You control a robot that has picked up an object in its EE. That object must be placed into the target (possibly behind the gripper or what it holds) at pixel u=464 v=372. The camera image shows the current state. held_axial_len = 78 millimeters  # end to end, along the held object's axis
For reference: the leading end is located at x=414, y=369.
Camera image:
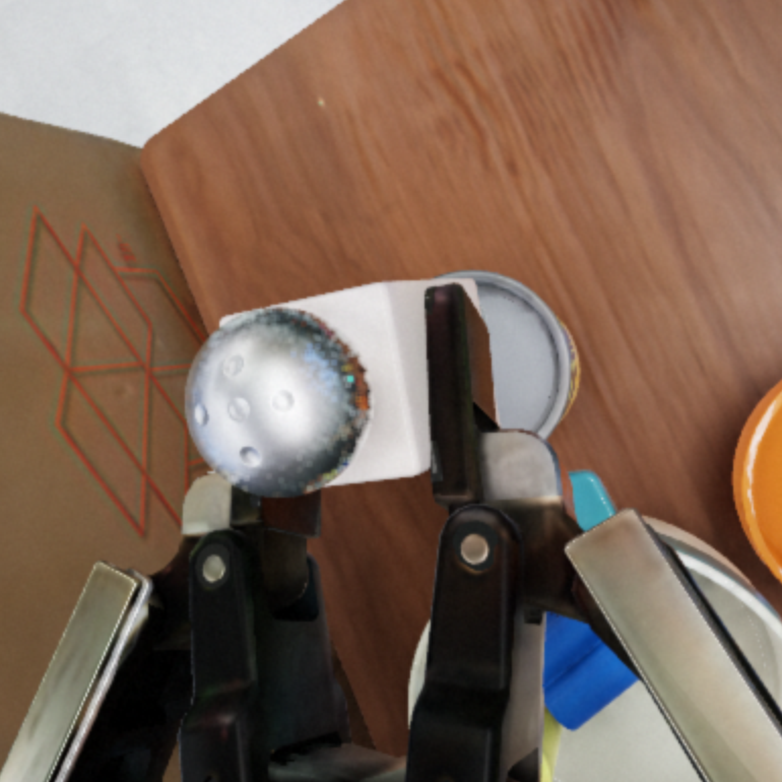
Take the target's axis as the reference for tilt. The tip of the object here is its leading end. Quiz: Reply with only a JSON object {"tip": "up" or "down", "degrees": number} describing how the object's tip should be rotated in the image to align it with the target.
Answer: {"tip": "down", "degrees": 3}

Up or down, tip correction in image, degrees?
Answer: Down 3°

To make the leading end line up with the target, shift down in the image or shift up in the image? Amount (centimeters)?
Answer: down, 0.15 cm

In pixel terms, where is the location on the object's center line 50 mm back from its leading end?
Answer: x=329, y=389

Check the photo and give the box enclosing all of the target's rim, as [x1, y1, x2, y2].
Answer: [378, 280, 558, 463]

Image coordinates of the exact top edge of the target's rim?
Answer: x=465, y=279

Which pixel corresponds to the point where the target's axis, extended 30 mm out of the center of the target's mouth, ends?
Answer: x=440, y=373

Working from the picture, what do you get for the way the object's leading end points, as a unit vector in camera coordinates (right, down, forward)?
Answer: [0.32, -0.09, 0.94]

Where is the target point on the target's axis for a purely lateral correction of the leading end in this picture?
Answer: x=399, y=375

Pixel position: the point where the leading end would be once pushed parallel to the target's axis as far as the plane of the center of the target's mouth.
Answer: x=476, y=368
